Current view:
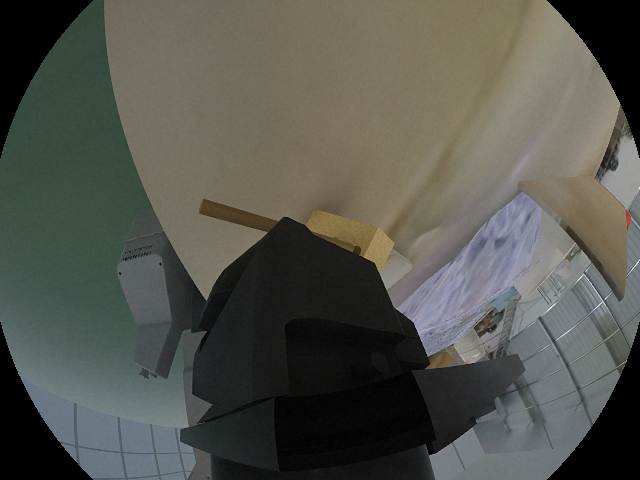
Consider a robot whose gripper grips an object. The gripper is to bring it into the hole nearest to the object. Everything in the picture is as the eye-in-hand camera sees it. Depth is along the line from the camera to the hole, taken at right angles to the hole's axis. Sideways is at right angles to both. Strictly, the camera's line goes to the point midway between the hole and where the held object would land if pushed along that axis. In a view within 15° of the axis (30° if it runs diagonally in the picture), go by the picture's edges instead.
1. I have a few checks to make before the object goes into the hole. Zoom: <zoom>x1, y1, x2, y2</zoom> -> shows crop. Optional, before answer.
<zoom>290, 200, 390, 300</zoom>
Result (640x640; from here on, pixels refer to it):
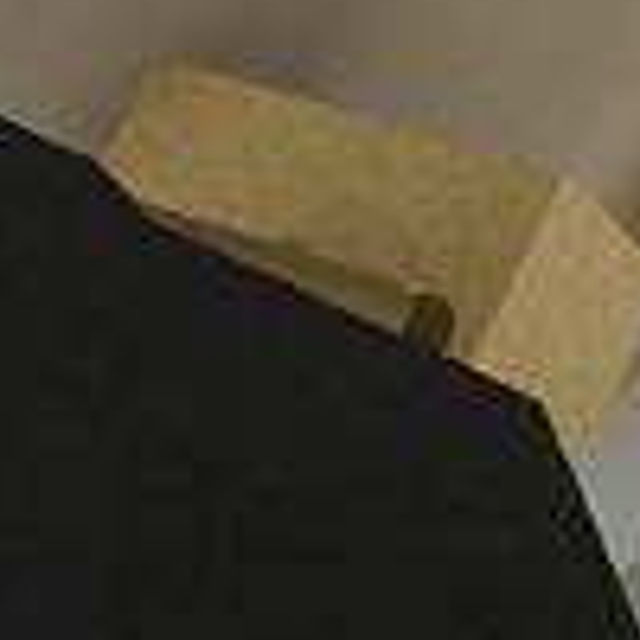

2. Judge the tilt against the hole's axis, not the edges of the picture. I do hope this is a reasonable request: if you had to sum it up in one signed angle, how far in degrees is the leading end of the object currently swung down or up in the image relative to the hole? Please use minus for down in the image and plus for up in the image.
+12°
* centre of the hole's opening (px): (420, 328)
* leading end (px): (385, 310)
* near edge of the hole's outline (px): (446, 345)
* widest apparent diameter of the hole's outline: 79 px
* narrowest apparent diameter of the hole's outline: 60 px
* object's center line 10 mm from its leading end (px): (319, 291)
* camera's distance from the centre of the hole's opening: 15.3 cm
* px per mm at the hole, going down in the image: 9.6
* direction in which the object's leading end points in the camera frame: [0.75, 0.21, 0.63]
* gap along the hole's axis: 3.5 mm
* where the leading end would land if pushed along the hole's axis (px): (403, 322)
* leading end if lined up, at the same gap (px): (403, 316)
